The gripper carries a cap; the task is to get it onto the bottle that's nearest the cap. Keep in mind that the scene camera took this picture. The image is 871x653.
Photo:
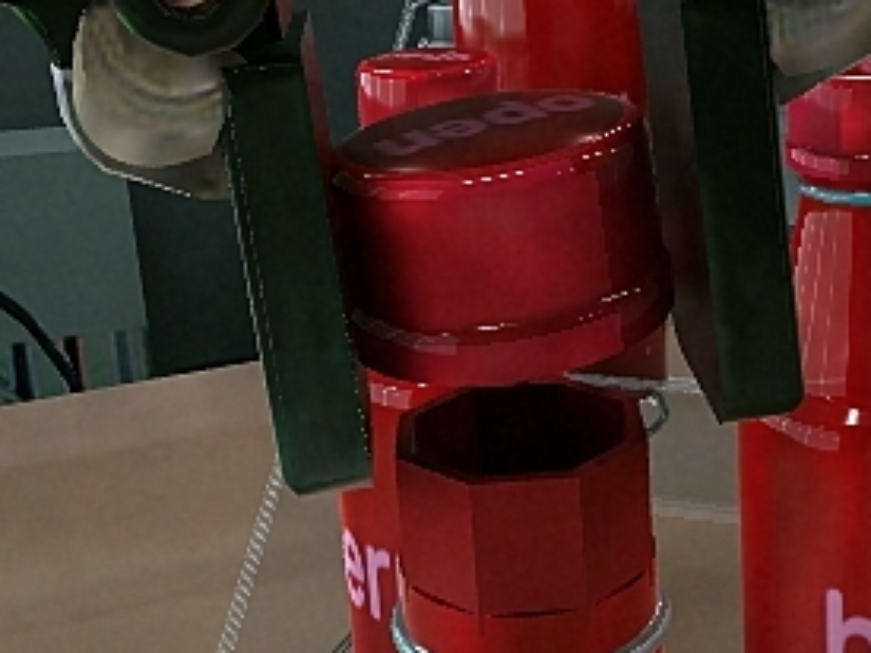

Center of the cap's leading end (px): (511, 314)
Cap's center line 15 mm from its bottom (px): (487, 153)
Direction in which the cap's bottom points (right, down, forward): [0.14, 0.95, 0.29]
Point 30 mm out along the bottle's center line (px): (499, 104)
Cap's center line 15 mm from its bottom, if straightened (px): (500, 150)
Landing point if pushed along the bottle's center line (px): (518, 429)

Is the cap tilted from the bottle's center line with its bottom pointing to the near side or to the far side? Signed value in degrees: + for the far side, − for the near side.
2

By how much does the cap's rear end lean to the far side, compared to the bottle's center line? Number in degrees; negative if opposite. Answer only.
-2

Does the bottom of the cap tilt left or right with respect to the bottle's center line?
Right

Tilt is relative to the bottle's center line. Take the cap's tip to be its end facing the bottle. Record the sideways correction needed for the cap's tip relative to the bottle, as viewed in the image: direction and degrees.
Left, 5°
